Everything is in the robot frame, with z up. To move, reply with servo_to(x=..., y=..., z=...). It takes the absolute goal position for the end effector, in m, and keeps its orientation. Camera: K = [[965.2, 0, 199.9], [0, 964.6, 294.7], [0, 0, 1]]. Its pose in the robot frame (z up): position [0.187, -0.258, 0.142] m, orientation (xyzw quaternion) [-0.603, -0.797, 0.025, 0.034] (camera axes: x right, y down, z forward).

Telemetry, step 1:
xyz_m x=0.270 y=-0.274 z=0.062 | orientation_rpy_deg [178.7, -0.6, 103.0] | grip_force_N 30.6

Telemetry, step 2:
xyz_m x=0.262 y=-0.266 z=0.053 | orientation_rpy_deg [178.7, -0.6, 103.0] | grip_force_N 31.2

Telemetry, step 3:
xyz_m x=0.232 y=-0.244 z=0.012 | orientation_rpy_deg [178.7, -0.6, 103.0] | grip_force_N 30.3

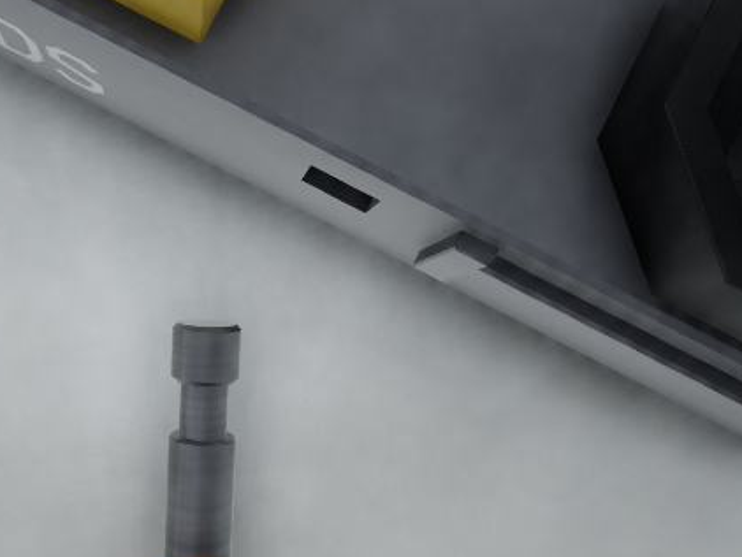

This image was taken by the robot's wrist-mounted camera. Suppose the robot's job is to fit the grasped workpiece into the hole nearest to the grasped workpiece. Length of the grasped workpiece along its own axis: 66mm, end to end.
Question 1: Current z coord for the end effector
0.012

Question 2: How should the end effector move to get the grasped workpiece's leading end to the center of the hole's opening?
servo_to(x=0.211, y=-0.232, z=0.004)

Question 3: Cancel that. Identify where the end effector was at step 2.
x=0.262 y=-0.266 z=0.053
